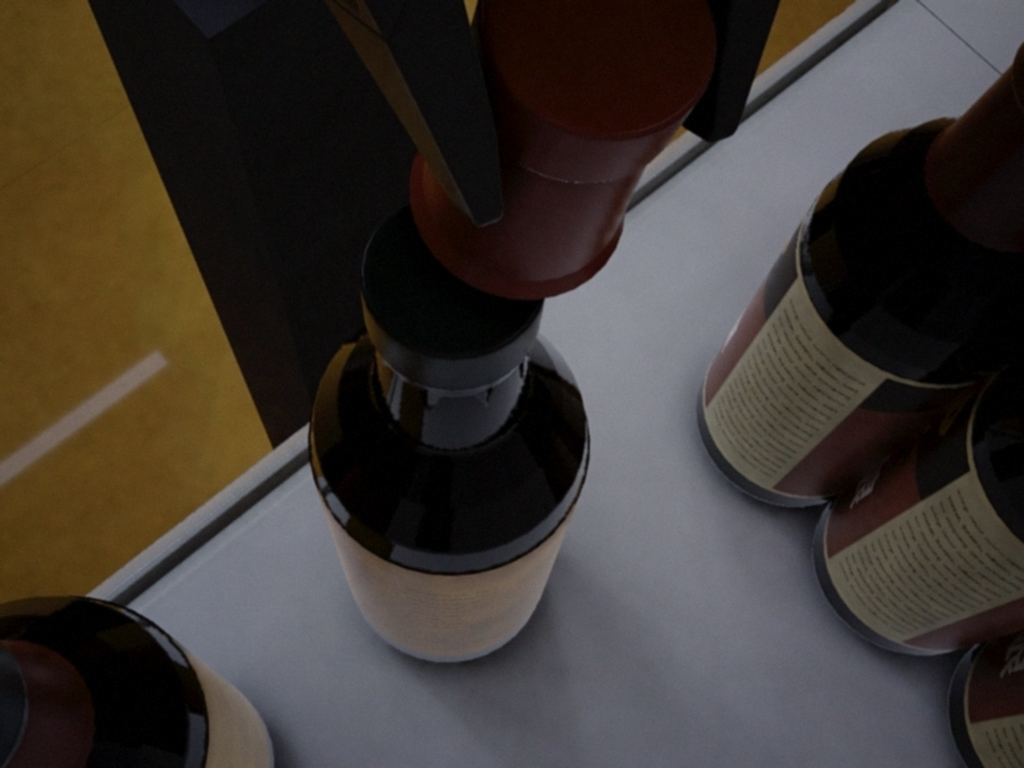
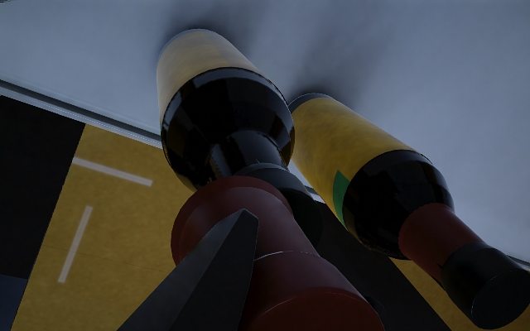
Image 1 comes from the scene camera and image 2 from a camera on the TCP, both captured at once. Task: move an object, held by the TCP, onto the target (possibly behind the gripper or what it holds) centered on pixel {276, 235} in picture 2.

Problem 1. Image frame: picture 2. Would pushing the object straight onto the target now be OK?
Not yet. Tilt the object's rear end 6° to the left and 8° further from the camera, pivoting on its leading end. Move the object 12.1 mm to the right and 10.5 mm further from the camera. Then guide it straight on.
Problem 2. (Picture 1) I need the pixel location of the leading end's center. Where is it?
(519, 196)
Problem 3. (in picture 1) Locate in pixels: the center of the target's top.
(454, 270)
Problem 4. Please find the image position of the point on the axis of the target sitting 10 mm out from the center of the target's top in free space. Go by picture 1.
(455, 245)
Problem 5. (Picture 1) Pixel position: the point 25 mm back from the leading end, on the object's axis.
(549, 135)
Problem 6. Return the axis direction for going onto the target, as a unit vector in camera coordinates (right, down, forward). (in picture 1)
[-0.06, 0.34, 0.94]
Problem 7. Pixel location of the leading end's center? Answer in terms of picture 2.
(235, 238)
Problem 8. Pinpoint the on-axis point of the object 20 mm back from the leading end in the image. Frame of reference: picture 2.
(254, 269)
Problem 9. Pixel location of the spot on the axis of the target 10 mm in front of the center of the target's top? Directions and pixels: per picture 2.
(285, 252)
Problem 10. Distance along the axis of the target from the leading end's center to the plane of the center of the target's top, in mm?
7.1 mm
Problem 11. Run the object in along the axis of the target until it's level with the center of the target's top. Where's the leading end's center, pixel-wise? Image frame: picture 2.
(231, 225)
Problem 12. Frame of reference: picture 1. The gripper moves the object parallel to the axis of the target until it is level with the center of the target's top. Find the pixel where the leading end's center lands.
(516, 215)
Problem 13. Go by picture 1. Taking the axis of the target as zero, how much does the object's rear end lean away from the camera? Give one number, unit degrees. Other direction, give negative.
-6
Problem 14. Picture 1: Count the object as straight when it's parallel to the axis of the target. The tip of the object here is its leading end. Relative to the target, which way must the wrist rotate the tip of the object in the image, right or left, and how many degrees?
Right, 8 degrees
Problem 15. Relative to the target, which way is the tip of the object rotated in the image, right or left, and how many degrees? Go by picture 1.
Left, 8 degrees
